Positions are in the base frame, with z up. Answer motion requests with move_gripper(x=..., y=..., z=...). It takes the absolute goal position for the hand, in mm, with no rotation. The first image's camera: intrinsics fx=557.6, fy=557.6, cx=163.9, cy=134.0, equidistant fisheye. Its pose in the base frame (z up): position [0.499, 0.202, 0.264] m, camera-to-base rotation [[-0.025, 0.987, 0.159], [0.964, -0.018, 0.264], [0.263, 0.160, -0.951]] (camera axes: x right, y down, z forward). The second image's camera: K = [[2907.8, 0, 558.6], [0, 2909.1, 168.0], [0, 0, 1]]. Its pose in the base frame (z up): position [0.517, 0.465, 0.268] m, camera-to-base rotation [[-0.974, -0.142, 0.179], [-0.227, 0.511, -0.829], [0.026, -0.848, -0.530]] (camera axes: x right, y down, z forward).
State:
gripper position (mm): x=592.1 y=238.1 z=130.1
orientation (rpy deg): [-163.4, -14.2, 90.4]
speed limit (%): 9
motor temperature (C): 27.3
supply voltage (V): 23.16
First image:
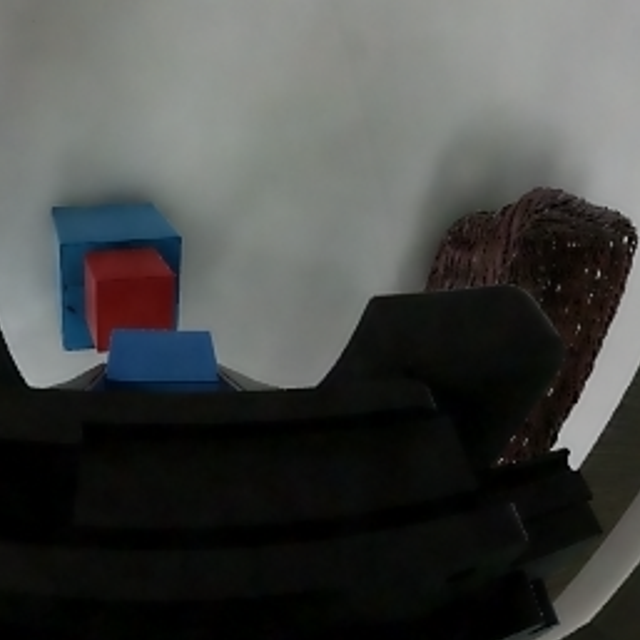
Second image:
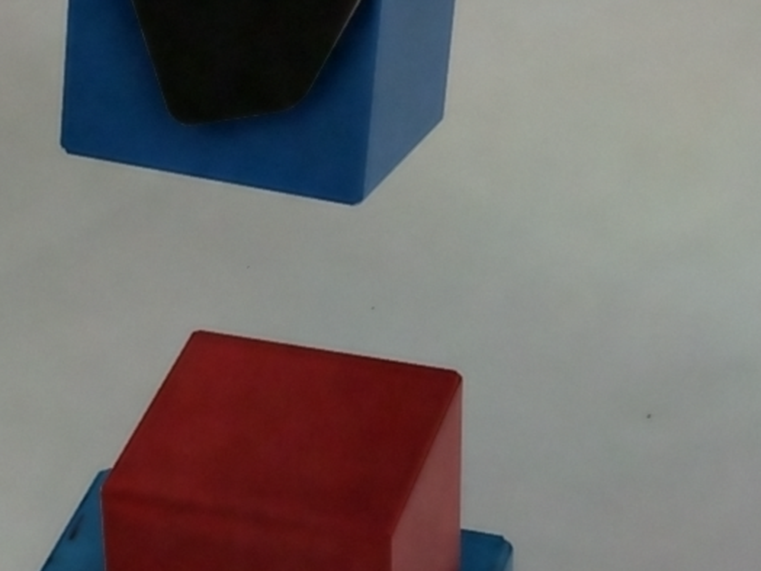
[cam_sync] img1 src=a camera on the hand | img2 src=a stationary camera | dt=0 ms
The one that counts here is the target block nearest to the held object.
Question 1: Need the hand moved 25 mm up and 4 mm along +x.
move_gripper(x=596.1, y=238.1, z=155.1)
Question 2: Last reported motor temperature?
27.3 C
